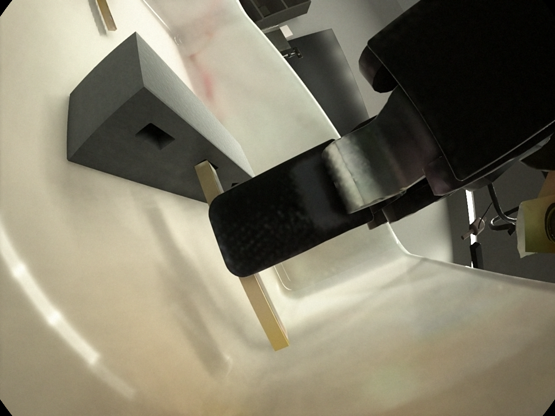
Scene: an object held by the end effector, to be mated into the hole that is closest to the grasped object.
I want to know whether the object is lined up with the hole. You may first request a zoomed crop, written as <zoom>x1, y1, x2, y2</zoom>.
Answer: <zoom>140, 120, 240, 220</zoom>
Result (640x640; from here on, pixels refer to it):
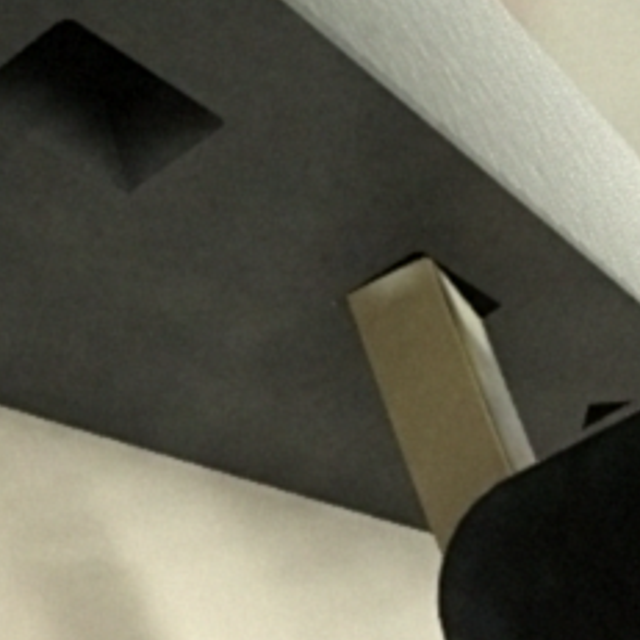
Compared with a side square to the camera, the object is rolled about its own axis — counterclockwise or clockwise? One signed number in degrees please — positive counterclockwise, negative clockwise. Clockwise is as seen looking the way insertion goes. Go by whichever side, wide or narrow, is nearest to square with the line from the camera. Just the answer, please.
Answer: 9.0
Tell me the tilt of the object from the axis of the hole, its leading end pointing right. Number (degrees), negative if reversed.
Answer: 1.2
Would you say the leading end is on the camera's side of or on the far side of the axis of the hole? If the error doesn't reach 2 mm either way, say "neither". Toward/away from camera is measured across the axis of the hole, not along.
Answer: Camera's side
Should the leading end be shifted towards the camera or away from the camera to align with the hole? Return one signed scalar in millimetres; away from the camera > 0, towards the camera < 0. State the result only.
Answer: 6.4
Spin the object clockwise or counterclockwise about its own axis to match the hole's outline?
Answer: Counterclockwise
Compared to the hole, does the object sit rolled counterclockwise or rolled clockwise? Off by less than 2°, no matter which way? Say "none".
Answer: Clockwise
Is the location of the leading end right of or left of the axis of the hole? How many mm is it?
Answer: Left, 0.3 mm
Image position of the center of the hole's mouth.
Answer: (422, 304)
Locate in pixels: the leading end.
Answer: (415, 301)
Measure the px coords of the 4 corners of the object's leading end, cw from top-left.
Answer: (343, 285), (426, 245), (479, 316), (405, 351)
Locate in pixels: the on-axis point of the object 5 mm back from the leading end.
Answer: (448, 389)
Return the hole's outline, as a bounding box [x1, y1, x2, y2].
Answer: [332, 248, 503, 352]
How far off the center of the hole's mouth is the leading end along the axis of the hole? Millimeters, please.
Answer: 3.0 mm
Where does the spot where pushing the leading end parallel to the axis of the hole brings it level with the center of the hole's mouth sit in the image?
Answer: (395, 252)
